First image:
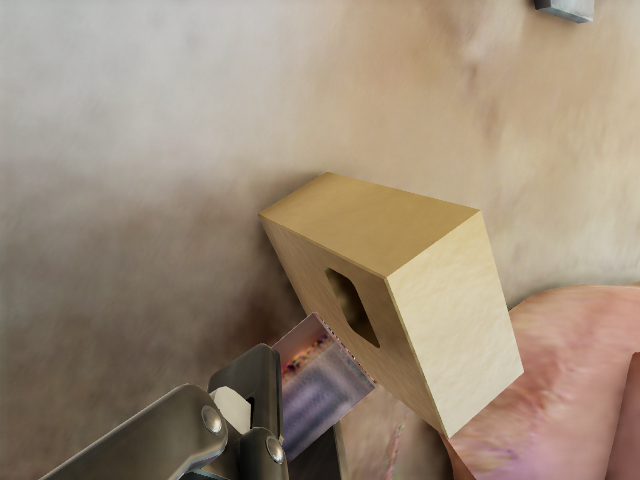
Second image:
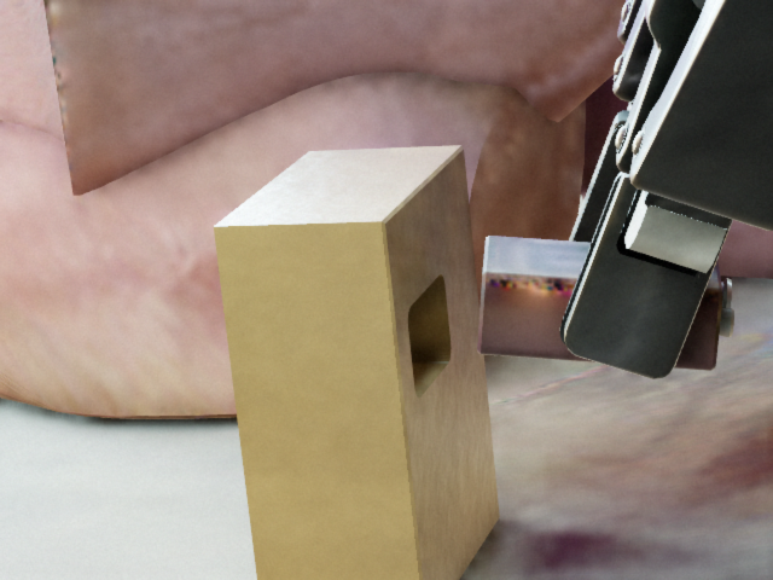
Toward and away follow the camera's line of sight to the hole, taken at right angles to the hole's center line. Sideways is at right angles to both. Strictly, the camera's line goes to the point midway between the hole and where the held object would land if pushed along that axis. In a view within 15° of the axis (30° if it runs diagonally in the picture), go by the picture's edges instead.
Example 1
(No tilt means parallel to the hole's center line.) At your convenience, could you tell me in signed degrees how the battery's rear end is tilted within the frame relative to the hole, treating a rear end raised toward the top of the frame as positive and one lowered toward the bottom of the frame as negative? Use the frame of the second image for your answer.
-5.2°
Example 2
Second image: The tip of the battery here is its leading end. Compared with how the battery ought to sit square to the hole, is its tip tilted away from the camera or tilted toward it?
Toward it
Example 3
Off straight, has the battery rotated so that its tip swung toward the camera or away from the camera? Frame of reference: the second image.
Toward the camera
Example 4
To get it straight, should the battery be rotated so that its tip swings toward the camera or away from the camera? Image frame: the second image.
Away from the camera
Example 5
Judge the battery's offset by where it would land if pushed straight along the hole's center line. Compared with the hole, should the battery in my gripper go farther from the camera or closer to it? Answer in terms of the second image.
It should go closer to the camera.
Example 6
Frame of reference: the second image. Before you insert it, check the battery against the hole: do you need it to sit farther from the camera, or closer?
Closer
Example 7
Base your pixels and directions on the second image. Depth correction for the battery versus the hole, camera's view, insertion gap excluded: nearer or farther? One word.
nearer
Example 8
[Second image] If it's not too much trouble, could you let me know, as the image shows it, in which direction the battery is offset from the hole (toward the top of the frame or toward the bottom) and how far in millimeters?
Toward the top of the frame, 8 mm
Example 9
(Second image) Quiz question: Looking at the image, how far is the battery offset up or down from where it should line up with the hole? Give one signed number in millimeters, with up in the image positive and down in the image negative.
+8 mm
